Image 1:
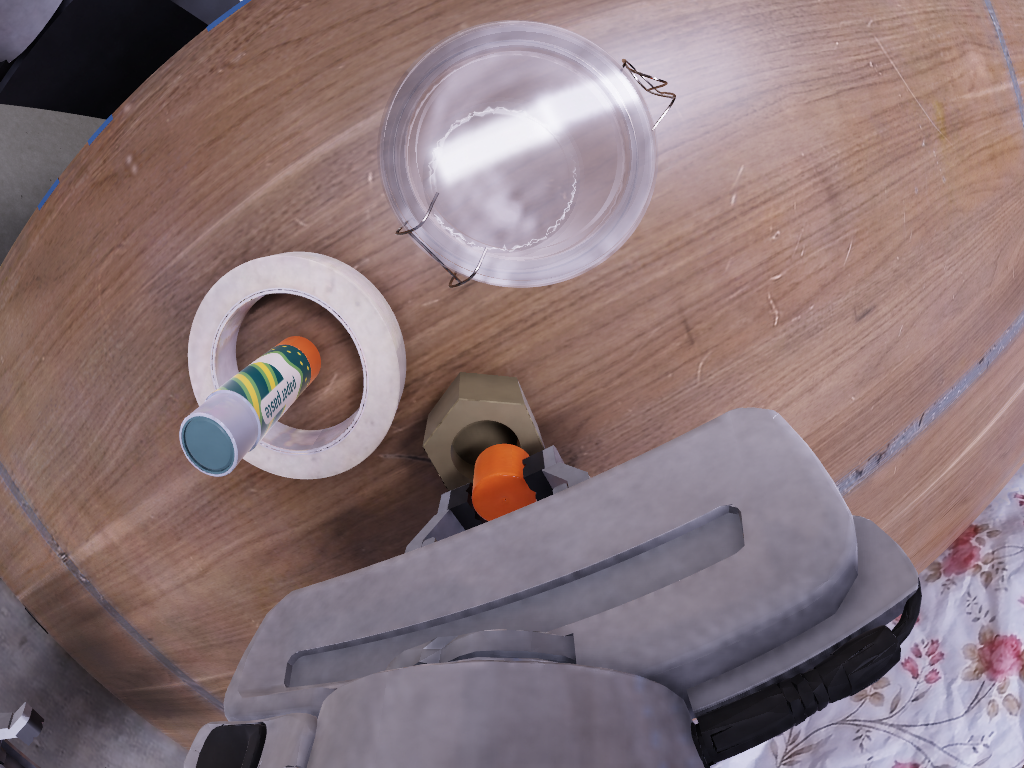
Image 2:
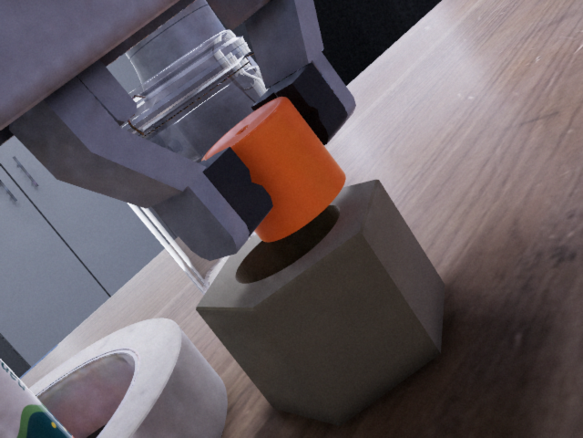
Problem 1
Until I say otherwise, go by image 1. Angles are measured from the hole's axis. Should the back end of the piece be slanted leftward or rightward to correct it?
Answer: It should be slanted rightward.

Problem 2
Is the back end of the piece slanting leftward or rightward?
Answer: It slants leftward.

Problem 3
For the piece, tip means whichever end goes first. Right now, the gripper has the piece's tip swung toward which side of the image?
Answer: Right

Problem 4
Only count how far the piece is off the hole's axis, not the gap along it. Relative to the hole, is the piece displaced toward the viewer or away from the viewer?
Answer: Away from the viewer

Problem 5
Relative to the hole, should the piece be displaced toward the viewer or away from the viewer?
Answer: Toward the viewer

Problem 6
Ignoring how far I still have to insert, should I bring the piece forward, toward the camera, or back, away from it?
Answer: I should bring it forward.

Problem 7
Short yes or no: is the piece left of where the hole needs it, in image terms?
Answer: No

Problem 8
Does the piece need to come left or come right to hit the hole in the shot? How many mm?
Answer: Left, 7.3 mm
